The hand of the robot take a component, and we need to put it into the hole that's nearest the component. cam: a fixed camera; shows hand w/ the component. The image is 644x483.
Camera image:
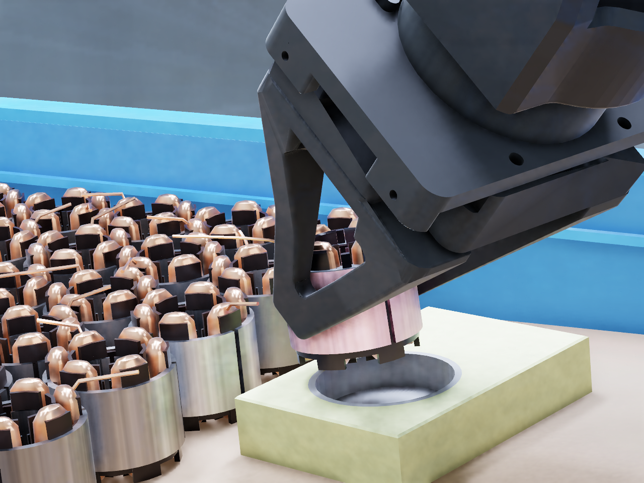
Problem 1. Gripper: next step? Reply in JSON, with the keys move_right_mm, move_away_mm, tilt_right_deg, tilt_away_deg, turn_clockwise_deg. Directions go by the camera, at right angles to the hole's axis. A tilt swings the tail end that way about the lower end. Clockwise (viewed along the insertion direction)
{"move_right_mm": 6.4, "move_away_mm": -3.2, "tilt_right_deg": 3, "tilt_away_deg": -5, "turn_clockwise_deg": 0}
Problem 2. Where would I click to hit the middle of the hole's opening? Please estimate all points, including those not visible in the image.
(384, 377)
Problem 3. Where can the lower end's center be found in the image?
(359, 351)
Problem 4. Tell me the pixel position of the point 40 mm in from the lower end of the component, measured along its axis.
(337, 213)
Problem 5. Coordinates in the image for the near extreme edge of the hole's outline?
(387, 403)
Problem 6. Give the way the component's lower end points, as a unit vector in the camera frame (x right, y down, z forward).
[0.15, 0.97, 0.20]
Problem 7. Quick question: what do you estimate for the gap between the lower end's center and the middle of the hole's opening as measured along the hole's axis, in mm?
7.2 mm
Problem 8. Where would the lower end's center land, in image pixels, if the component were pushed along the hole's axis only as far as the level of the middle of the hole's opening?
(361, 376)
